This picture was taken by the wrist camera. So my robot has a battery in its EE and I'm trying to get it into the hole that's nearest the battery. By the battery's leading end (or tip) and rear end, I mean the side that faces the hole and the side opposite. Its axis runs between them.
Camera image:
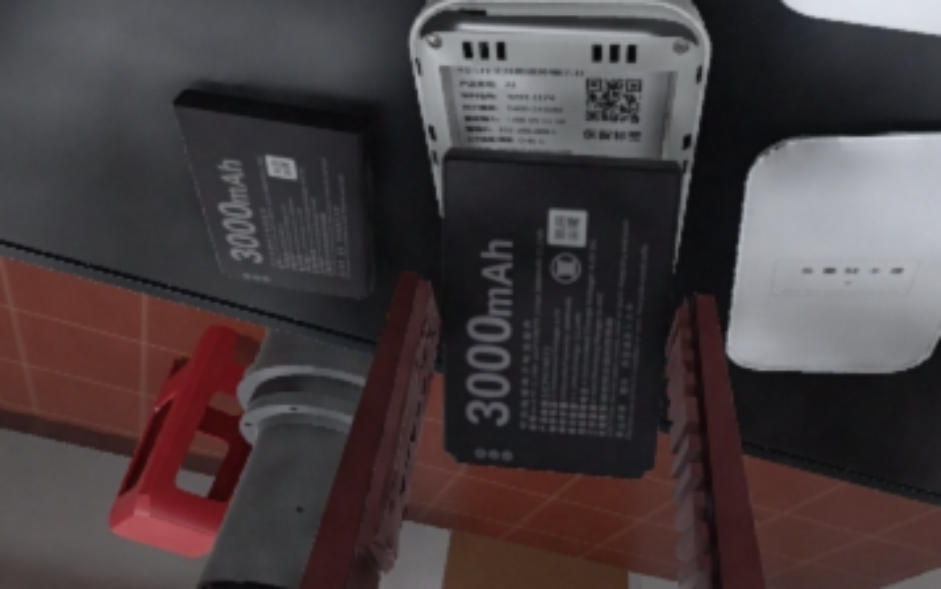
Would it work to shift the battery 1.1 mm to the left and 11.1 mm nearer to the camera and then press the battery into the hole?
Not yet. Tilt the battery's rear end 23° further from the camera, pivoting on its leading end. Then make that move, and slide it straight in.
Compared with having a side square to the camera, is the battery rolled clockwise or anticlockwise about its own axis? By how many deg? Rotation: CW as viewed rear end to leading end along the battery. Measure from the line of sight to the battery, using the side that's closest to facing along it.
Anticlockwise, 1°
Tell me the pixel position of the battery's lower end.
(555, 310)
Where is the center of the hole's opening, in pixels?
(558, 193)
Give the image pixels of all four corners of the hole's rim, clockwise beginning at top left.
(436, 63), (679, 69), (650, 292), (471, 282)
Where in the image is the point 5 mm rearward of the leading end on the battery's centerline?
(554, 324)
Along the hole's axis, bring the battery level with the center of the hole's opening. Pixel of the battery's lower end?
(560, 223)
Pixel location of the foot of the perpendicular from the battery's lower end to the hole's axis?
(551, 280)
